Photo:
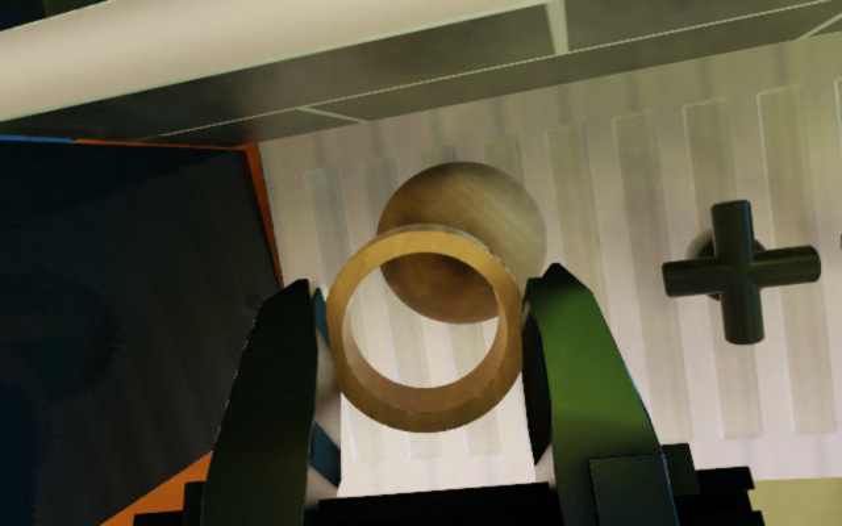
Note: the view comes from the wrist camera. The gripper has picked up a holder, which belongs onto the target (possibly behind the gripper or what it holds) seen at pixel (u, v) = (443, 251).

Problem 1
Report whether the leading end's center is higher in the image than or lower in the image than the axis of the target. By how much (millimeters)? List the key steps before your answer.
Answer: Leading end at [424, 316], target at [443, 251]
Gap along the axis ≈ 4.6 mm
Pushed straight on, it lands at [428, 312]
Its miss has a component of 61.1 px toward the bottom of the picture
Scale that way ≈ 4.42 px/mm
Offset = 61.1 / 4.42 = 13.8 mm
So: Lower, 13.8 mm

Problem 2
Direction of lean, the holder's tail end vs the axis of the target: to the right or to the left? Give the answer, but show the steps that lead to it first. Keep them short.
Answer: Leading end at [424, 316]
10 mm back along its center line: [424, 327]
If it were straight, that would be at [413, 327]
The difference has a component of 10.8 px to the right
At about 4.79 px/mm, that's 10.8 / 4.79 = 2.3 mm
Its tail end leans asin(2.3 / 10) = 13° that way, so its leading end points to the left
So: Right
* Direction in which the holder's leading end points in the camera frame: [0.00, -0.14, 0.99]
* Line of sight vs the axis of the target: 13°
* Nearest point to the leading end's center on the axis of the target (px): [439, 254]
